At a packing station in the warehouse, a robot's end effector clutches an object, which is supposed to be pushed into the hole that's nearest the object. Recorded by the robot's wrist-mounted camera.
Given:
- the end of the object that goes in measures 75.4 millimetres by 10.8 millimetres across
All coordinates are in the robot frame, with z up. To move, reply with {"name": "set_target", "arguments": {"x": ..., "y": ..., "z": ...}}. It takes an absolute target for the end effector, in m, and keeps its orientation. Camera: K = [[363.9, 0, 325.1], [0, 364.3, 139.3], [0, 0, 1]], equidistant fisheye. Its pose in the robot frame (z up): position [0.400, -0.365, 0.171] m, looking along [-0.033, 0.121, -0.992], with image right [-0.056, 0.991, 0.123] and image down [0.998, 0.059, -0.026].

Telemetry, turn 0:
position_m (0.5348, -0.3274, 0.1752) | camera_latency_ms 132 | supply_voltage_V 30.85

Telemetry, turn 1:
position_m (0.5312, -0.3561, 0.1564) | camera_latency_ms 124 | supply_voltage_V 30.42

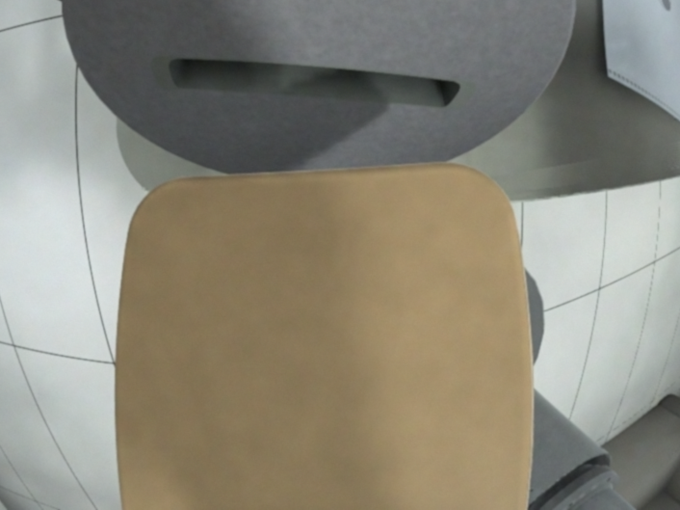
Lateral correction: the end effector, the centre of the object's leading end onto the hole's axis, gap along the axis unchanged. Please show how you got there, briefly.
Now at (0.5312, -0.3561, 0.1564)
Move by (0.0032, 0.0024, -0.0058)
x: 0.5312 + 0.0032 = 0.5344
y: -0.3561 + 0.0024 = -0.3537
z: 0.1564 - 0.0058 = 0.1506
Final answer: {"name": "set_target", "arguments": {"x": 0.5344, "y": -0.3537, "z": 0.1506}}
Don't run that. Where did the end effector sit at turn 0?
(0.5348, -0.3274, 0.1752)
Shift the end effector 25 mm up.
{"name": "set_target", "arguments": {"x": 0.5312, "y": -0.3561, "z": 0.1814}}
